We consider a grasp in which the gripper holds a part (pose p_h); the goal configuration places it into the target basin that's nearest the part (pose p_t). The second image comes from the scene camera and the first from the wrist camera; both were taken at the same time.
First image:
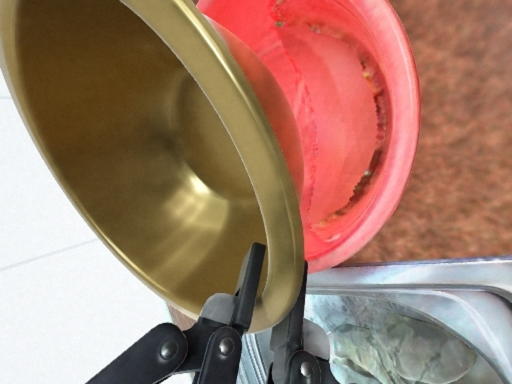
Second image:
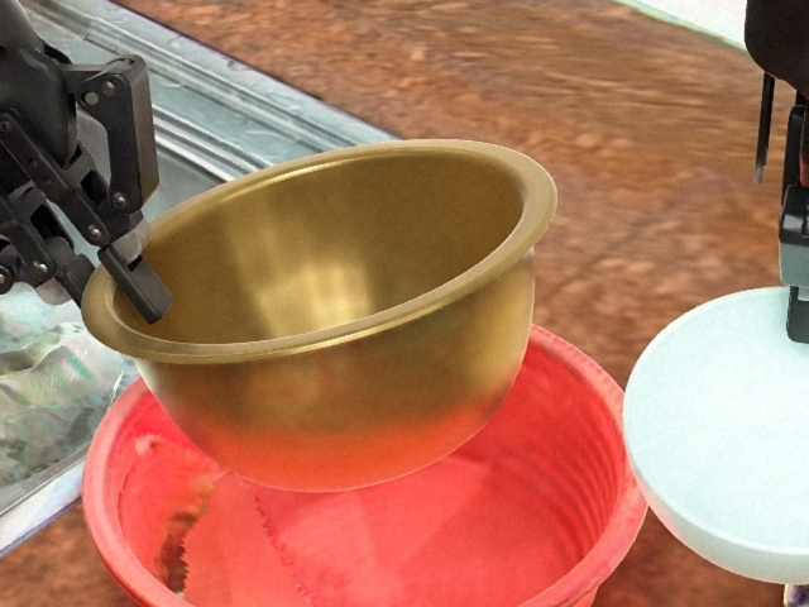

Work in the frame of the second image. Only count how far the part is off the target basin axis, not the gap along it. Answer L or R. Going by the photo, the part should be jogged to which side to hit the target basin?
L
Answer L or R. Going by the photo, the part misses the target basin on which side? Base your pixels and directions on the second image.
R
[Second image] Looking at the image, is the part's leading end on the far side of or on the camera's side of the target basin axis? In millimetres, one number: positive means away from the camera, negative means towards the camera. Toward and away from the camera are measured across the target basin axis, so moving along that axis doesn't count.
-0.5
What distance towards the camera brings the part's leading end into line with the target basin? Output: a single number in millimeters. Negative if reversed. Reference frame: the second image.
-0.5
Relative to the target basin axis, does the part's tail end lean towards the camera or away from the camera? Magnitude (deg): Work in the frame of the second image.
Away, 13 degrees
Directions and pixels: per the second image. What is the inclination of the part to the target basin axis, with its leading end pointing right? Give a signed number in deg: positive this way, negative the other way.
11
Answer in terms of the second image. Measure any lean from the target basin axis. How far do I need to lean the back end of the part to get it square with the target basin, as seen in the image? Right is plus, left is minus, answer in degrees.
11°
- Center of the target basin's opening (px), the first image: [244, 137]
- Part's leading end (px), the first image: [226, 137]
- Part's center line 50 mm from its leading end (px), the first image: [176, 164]
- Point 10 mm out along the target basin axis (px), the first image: [235, 138]
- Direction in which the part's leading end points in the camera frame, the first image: [0.54, -0.49, 0.69]
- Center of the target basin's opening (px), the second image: [366, 461]
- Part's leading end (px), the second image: [367, 428]
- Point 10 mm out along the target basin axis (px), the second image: [365, 443]
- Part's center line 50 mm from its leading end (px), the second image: [338, 321]
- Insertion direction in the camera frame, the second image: [0.03, 0.80, 0.60]
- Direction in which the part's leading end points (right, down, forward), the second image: [0.23, 0.89, 0.40]
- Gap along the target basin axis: 18.1 mm
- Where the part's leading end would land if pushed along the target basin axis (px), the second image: [369, 462]
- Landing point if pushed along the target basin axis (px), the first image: [243, 136]
